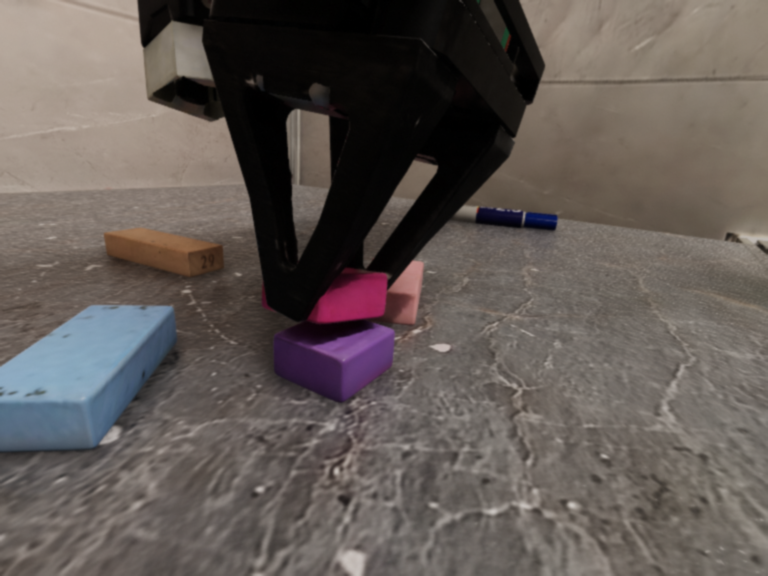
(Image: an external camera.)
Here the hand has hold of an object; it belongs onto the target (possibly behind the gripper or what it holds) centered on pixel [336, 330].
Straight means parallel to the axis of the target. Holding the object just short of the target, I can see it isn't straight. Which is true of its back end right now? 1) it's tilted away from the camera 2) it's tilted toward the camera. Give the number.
1
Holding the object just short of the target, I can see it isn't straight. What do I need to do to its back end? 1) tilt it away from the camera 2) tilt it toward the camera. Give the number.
2
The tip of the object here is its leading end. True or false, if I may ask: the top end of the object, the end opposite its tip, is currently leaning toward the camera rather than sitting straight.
False
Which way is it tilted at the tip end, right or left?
left
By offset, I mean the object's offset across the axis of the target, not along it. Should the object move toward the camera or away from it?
toward
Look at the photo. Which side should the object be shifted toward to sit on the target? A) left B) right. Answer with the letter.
B
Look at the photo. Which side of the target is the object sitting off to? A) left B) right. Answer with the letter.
A
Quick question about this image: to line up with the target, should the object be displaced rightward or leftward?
It should be displaced rightward.
